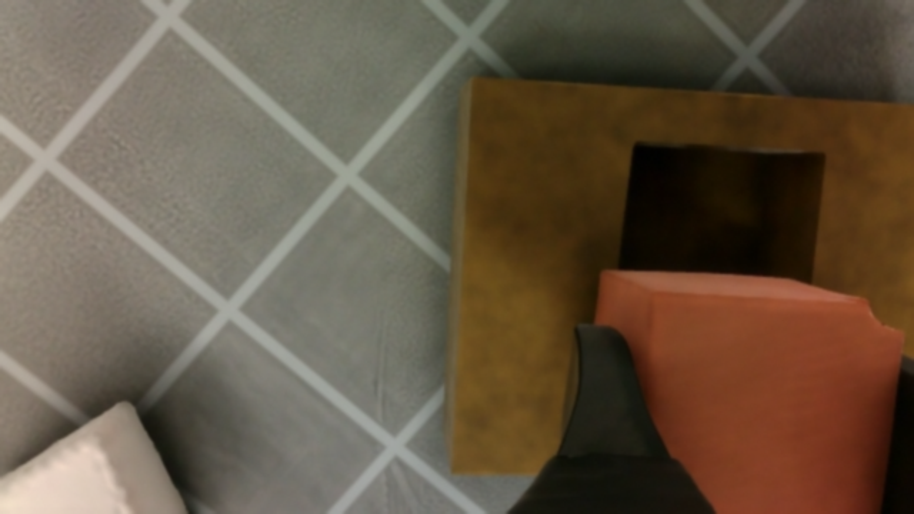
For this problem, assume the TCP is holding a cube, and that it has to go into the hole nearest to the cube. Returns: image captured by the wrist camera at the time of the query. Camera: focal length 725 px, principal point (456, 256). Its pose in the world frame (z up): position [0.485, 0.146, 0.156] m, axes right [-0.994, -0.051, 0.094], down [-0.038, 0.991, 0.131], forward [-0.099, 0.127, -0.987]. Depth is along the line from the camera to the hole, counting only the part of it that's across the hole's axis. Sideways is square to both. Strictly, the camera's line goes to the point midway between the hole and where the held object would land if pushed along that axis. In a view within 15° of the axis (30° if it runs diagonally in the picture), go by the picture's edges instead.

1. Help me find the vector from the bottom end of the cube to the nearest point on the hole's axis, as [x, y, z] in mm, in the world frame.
[-6.4, -22.2, 0.0]
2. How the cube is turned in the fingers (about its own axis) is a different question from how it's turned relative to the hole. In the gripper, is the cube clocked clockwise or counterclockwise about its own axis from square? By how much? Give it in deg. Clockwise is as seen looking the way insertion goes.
0°
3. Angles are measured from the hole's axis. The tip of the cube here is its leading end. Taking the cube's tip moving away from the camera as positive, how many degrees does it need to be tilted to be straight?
-6°
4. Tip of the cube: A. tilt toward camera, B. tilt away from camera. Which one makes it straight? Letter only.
A
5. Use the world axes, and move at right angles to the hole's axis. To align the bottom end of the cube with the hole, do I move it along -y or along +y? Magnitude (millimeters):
22.2 mm -y
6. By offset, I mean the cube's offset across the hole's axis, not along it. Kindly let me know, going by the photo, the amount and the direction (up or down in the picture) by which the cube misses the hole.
Down, 23.0 mm
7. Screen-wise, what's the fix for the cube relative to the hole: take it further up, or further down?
Take it further up on the screen.
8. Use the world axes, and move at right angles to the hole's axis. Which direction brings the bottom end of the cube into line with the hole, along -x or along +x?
-x
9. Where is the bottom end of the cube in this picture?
(685, 365)
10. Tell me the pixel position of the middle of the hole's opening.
(719, 246)
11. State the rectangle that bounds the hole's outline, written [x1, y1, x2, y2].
[612, 140, 826, 346]
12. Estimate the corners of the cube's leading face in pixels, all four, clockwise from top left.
(595, 266), (791, 277), (772, 463), (581, 451)
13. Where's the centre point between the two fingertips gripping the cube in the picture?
(708, 374)
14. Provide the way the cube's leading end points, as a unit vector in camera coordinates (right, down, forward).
[0.00, -0.09, 1.00]
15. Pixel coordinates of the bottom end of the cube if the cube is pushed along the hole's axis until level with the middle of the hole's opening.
(676, 359)
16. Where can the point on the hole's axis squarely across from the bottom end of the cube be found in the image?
(729, 249)
